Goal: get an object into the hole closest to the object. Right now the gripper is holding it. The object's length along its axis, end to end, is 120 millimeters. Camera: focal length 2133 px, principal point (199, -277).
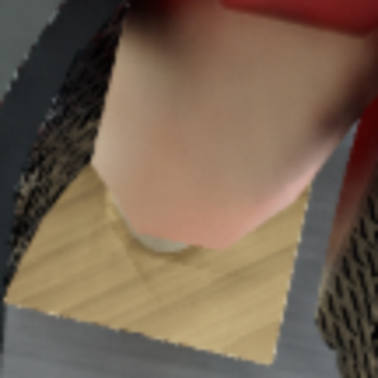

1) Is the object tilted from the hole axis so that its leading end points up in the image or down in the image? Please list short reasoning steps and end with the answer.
Leading end at (166, 211)
50 mm back along its center line: (208, 117)
If it were straight, that would be at (224, 230)
The difference has a component of 112.7 px up in the image
At about 12.43 px/mm, that's 112.7 / 12.43 = 9.1 mm
Its tail end leans asin(9.1 / 50) = 10° that way, so its leading end points down in the image
=> down
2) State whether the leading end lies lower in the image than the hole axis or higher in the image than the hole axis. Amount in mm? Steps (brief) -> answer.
Leading end at (166, 211), hole at (167, 192)
Gap along the axis ≈ 5.0 mm
Pushed straight in, it lands at (162, 209)
Its miss has a component of 17.8 px down in the image
Scale that way ≈ 9.58 px/mm
Offset = 17.8 / 9.58 = 1.9 mm
=> lower, 1.9 mm
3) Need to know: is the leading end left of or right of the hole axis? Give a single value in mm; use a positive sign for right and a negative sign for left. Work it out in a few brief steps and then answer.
Leading end at (166, 211), hole at (167, 192)
Gap along the axis ≈ 5.0 mm
Pushed straight in, it lands at (162, 209)
Its miss has a component of 5.4 px left
Scale that way ≈ 9.32 px/mm
Offset = 5.4 / 9.32 = 0.6 mm
=> -0.6
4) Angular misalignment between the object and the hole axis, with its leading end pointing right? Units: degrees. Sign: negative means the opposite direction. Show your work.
Leading end at (166, 211)
50 mm back along its center line: (208, 117)
If it were straight, that would be at (224, 230)
The difference has a component of 14.7 px left
At about 12.08 px/mm, that's 14.7 / 12.08 = 1.2 mm
Its tail end leans asin(1.2 / 50) = 1° that way, so its leading end points right
=> 1
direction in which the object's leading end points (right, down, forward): [-0.08, 0.37, 0.93]
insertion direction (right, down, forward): [-0.11, 0.19, 0.98]
